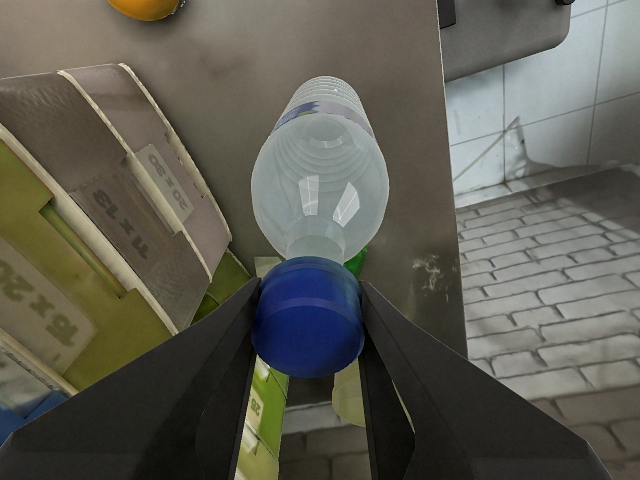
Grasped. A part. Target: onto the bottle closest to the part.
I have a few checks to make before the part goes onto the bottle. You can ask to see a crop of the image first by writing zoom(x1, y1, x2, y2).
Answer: zoom(190, 130, 460, 400)
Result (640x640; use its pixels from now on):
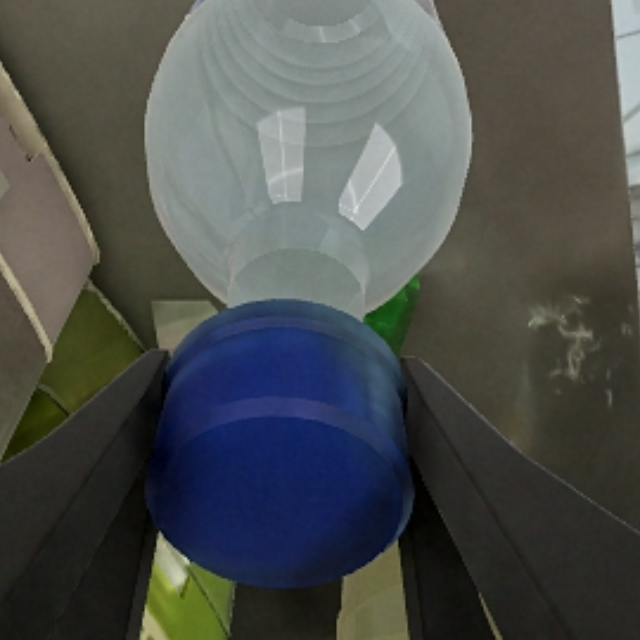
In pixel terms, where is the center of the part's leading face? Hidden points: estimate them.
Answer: (284, 400)
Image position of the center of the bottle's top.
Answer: (295, 307)
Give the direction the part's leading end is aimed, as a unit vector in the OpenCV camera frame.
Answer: [0.01, -0.51, 0.86]
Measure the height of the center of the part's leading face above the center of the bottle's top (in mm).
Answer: 33
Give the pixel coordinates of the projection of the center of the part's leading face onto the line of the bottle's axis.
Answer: (286, 437)
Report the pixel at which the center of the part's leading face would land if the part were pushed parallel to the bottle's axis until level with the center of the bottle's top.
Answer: (294, 273)
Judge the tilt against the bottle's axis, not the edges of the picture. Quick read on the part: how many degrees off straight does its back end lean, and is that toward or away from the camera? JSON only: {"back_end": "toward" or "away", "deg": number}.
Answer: {"back_end": "toward", "deg": 2}
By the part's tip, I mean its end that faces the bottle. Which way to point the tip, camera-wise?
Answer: Toward the camera.
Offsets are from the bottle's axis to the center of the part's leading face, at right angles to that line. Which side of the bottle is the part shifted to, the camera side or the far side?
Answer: The camera side, 8 mm.
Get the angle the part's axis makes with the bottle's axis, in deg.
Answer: 2
